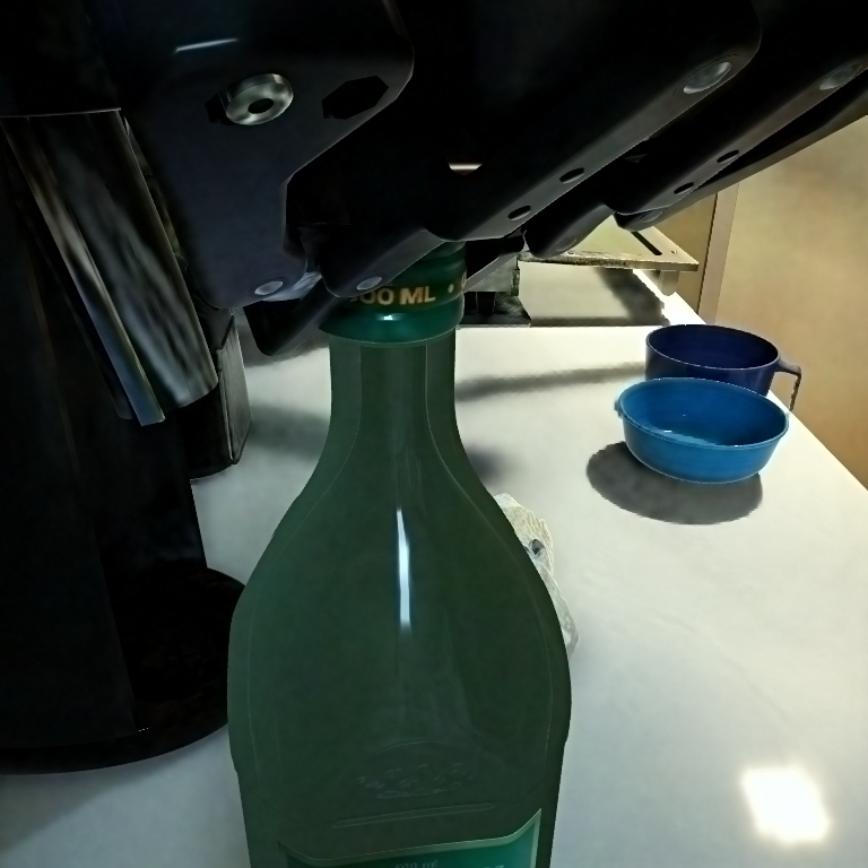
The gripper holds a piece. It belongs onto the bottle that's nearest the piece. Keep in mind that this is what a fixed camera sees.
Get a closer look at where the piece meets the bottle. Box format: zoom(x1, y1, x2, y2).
zoom(220, 180, 500, 460)
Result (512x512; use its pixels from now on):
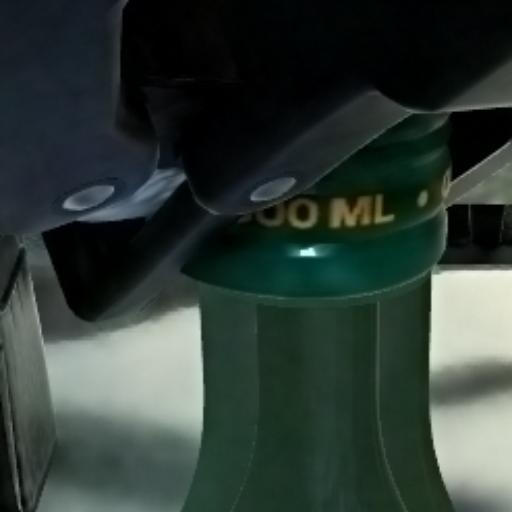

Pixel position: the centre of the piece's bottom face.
(297, 248)

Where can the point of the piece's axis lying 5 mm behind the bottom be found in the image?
(299, 203)

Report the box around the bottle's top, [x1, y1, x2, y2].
[197, 230, 432, 308]

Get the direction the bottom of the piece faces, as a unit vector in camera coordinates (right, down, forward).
[-0.05, 0.88, 0.48]

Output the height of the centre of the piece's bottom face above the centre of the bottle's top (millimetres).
2.8

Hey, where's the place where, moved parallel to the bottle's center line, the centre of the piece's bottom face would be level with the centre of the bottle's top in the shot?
(298, 273)

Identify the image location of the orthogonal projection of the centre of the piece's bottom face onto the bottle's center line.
(315, 242)

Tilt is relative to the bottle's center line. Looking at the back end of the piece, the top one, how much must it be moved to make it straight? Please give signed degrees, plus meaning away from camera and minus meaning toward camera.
+1.8°

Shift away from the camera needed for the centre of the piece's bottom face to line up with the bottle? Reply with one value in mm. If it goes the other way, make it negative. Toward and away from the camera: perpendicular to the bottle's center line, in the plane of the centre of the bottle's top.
2.0

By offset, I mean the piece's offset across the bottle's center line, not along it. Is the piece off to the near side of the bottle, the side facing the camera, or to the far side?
near

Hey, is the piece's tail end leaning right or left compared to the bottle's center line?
right
